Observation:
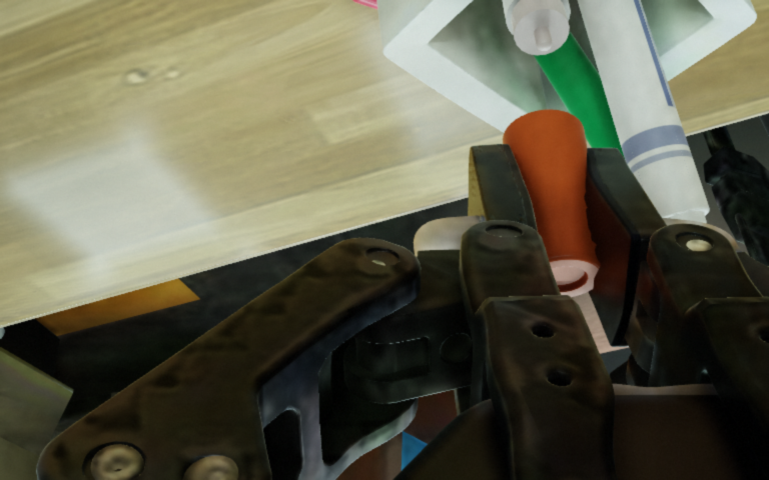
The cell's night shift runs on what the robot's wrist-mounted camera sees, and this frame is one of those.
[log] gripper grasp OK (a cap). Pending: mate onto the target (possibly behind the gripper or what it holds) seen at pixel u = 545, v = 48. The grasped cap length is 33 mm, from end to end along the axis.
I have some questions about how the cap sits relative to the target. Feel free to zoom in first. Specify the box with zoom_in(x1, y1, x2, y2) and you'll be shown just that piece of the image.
zoom_in(370, 0, 680, 310)
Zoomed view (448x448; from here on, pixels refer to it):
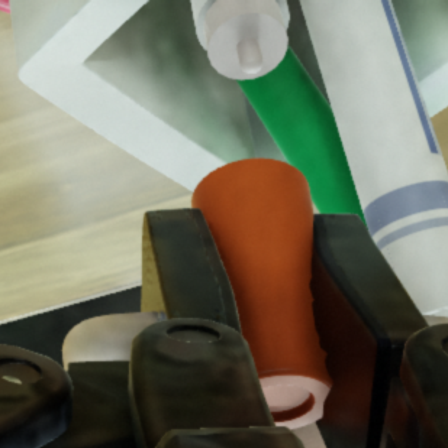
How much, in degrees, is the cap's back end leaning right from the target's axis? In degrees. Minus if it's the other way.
-4
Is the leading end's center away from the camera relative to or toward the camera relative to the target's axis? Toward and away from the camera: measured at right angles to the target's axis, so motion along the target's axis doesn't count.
Toward
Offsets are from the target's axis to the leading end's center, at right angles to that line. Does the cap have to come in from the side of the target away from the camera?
No
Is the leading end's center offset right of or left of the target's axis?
Left
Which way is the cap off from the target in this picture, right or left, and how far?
Left, 5 mm
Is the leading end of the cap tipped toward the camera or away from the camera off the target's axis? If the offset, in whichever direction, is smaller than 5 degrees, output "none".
none
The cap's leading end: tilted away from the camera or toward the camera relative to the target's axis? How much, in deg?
0 degrees
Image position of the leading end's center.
[249, 196]
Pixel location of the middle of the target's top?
[253, 69]
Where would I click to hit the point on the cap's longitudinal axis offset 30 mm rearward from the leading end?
[275, 383]
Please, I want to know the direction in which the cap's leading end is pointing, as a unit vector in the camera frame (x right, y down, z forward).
[0.00, -0.84, 0.55]
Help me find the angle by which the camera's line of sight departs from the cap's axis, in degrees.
51 degrees
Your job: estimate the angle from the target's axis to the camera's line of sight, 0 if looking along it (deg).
45 degrees
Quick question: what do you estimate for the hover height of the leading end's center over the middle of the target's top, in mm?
26 mm
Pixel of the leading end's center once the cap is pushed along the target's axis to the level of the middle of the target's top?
[219, 65]
